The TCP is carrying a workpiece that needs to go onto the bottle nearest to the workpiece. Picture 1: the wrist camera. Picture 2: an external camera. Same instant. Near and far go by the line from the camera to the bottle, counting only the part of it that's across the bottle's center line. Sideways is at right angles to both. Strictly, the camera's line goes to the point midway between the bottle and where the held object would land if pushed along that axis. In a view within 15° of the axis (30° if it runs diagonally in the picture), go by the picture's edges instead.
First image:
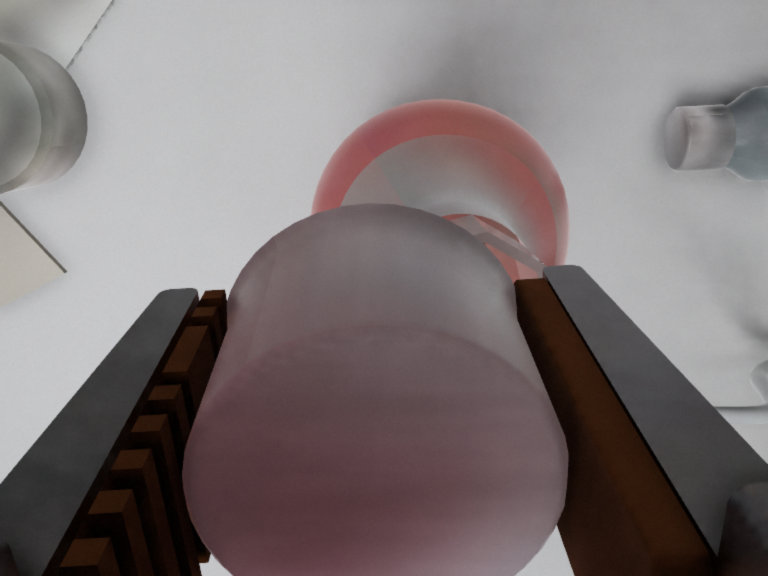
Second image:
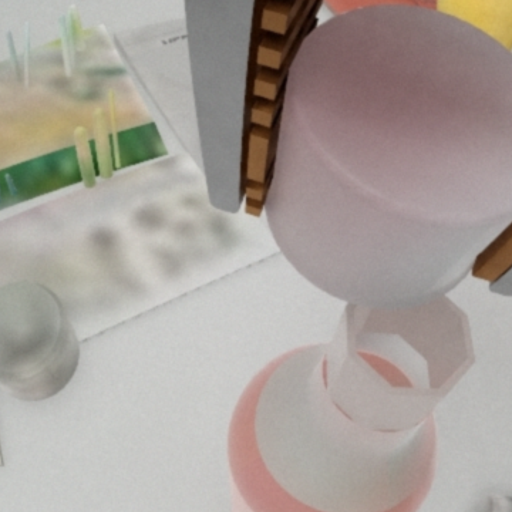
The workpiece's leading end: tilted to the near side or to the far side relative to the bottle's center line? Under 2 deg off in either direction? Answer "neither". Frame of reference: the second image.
far side

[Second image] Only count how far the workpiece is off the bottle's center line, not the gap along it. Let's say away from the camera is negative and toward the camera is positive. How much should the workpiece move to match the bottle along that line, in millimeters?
+0.8 mm

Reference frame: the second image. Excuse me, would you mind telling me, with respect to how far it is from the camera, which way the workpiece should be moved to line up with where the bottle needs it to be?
Nearer the camera

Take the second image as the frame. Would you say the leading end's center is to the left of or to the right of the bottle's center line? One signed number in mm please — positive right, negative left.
-13.9

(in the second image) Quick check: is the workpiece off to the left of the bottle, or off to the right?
It's off to the left.
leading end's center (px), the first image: (374, 347)
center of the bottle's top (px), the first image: (473, 317)
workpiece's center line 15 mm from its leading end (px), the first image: (376, 437)
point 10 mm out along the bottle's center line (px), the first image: (482, 338)
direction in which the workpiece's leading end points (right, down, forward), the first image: [-0.02, -0.44, 0.90]
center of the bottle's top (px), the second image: (411, 333)
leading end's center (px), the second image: (380, 198)
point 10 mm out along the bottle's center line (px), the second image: (431, 304)
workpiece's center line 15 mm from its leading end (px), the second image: (412, 134)
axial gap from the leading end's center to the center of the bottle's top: 24.5 mm
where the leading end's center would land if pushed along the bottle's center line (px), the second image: (342, 292)
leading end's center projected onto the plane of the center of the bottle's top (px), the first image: (377, 292)

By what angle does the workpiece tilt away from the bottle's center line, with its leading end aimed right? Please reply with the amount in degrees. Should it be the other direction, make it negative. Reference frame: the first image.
-2
